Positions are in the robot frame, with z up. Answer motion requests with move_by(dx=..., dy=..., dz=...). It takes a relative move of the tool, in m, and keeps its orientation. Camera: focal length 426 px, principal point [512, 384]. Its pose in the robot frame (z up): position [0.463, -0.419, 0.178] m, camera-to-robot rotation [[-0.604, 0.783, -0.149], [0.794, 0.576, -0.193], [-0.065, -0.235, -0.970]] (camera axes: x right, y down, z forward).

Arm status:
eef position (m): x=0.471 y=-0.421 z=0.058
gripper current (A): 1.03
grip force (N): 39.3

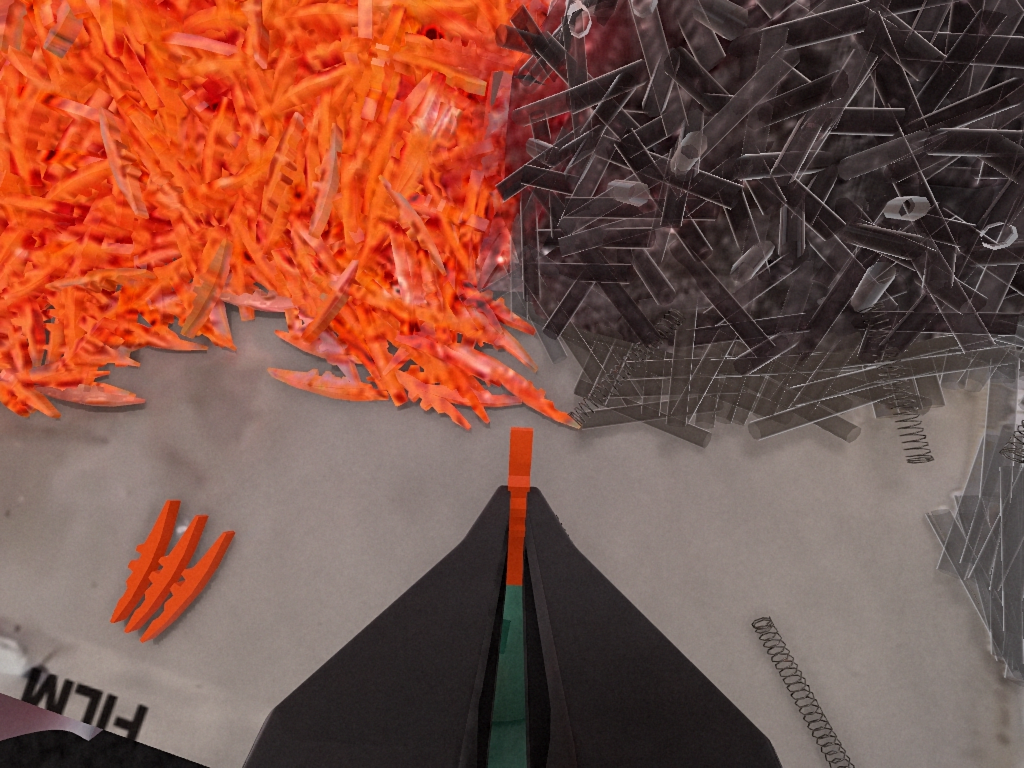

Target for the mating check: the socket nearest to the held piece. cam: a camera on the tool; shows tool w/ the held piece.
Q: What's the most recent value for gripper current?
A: 1.03 A
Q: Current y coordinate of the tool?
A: -0.421 m
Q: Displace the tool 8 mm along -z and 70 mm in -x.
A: move_by(dx=-0.070, dy=0.000, dz=-0.008)
